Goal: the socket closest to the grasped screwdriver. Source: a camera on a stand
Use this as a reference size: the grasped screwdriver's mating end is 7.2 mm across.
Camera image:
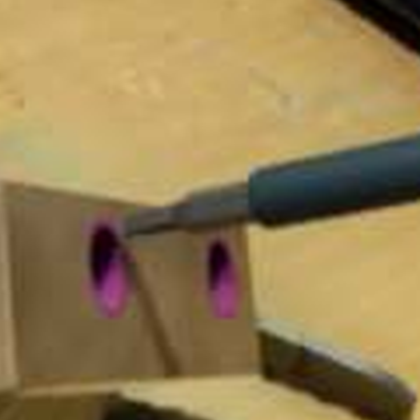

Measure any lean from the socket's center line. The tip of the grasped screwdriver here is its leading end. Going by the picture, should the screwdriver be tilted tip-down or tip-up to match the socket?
tip-up

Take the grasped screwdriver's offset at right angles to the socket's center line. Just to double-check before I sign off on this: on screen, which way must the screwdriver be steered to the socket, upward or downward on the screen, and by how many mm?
Downward, 4 mm

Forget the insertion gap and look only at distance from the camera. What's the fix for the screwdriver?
Move it toward the camera.

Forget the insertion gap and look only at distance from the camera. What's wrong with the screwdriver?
Too far from the camera.

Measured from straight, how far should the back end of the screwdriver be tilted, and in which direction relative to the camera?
3°, away from the camera

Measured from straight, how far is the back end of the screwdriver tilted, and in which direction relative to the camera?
3°, toward the camera
